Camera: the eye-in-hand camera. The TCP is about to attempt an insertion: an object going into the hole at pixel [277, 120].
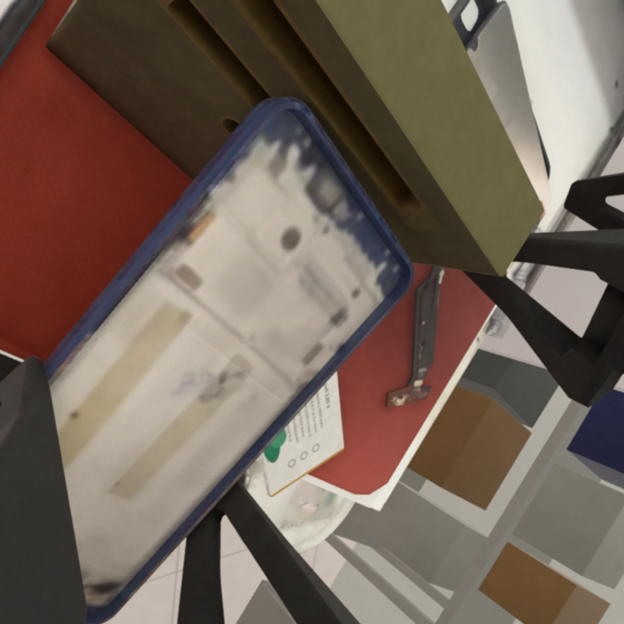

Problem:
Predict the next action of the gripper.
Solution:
Swing the object's rear end 9° right and 5° toward the camera, pivoting on its leading end. Shift the object 29.7 mm left and 3.0 mm toward the camera. Then push it straight in.
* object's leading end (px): [359, 191]
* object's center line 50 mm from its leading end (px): [241, 328]
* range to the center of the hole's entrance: 14.0 cm
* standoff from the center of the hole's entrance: 3.7 mm
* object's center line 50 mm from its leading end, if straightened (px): [263, 344]
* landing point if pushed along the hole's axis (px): [367, 180]
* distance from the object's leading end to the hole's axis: 29.8 mm
